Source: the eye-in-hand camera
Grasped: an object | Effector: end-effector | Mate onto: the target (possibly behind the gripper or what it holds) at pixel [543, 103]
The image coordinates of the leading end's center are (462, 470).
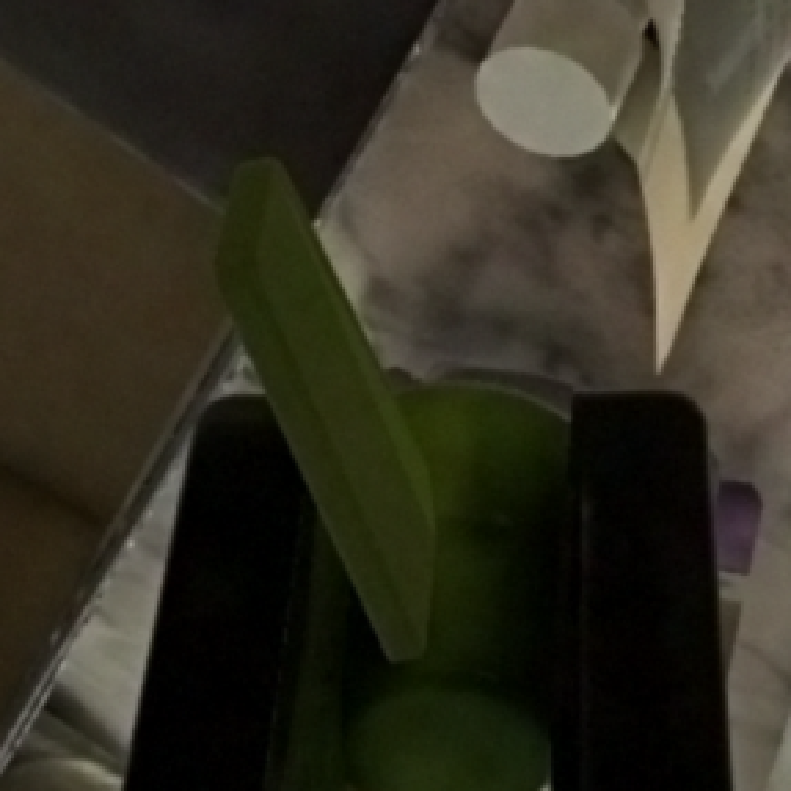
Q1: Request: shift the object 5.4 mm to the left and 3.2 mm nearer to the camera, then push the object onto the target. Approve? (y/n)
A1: No. Tilt the object's tail end 14 deg to the left and 14 deg further from the camera, pivoting on its leading end. Then make that move, and guide it straight on.
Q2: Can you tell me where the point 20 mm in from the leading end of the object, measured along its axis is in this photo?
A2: (441, 751)
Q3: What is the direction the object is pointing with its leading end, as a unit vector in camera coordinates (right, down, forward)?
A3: [0.03, -0.55, 0.84]
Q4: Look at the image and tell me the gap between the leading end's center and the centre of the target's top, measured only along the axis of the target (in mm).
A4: 26.9 mm
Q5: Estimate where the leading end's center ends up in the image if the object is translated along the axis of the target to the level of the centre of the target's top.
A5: (601, 166)
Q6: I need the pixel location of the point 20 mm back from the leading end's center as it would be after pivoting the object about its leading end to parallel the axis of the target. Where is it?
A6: (328, 764)
